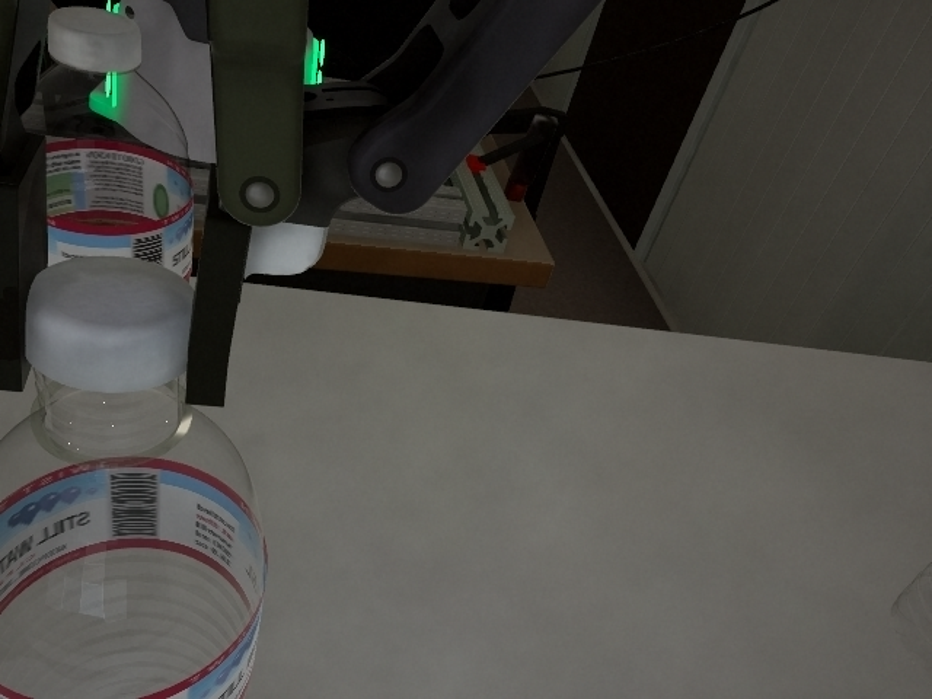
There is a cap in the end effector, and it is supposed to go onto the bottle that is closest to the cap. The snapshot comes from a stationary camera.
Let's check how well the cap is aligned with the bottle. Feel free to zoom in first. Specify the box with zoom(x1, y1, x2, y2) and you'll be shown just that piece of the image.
zoom(0, 220, 260, 480)
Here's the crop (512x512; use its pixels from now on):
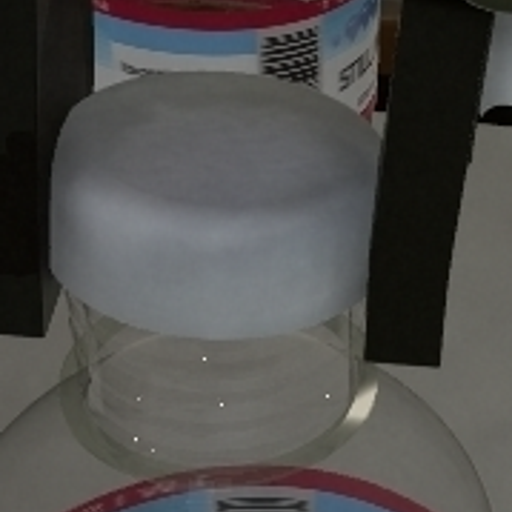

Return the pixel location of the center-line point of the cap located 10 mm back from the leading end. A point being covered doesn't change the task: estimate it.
(227, 154)

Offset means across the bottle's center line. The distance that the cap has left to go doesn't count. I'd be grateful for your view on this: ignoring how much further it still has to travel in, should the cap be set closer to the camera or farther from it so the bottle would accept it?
closer

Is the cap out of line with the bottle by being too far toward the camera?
No

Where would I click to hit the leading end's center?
(223, 248)

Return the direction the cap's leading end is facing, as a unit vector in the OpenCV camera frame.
[-0.26, 0.83, 0.50]

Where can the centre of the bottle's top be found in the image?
(222, 295)

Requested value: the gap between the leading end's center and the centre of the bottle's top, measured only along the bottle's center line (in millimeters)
3.8

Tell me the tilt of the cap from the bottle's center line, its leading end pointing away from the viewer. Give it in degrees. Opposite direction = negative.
-6

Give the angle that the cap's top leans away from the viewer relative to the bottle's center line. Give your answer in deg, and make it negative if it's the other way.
6

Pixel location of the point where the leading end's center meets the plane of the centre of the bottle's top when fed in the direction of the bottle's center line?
(224, 280)

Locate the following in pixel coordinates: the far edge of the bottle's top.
(220, 218)

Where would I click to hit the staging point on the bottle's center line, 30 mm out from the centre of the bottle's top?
(215, 15)

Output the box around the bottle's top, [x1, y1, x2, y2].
[84, 219, 352, 382]

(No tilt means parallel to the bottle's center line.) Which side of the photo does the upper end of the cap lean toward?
The right.

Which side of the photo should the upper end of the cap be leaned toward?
The left.
